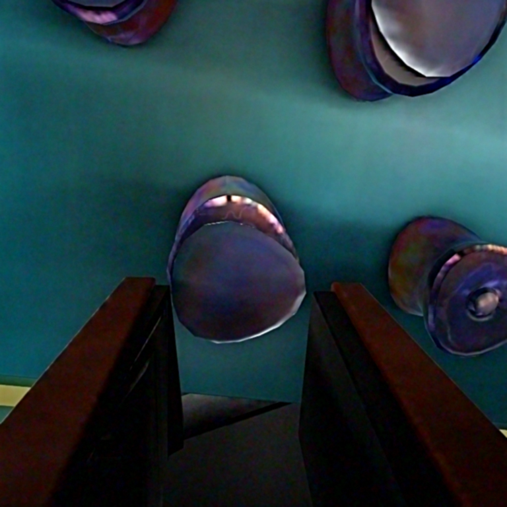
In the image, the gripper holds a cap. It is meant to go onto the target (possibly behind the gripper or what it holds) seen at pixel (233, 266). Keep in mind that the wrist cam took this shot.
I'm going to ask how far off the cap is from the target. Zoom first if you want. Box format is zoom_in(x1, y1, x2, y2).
zoom_in(120, 150, 370, 400)
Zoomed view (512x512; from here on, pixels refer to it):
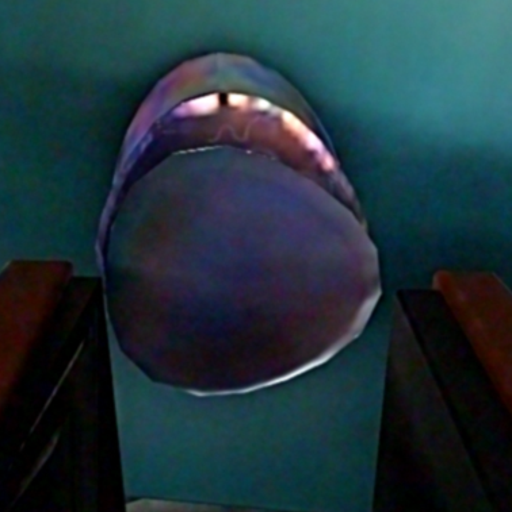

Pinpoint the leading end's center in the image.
(236, 274)

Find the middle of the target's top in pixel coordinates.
(232, 238)

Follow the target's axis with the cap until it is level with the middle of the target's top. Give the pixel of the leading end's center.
(232, 230)

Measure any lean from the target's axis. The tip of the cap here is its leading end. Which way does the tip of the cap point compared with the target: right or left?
Right

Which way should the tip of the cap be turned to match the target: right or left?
Left

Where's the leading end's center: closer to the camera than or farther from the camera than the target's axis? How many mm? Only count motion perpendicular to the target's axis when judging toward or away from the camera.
Closer, 0.7 mm

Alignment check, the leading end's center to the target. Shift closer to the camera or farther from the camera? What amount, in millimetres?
Farther, 0.7 mm

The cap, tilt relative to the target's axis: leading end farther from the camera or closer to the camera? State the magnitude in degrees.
Closer, 5°

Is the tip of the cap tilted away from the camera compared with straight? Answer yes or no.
no
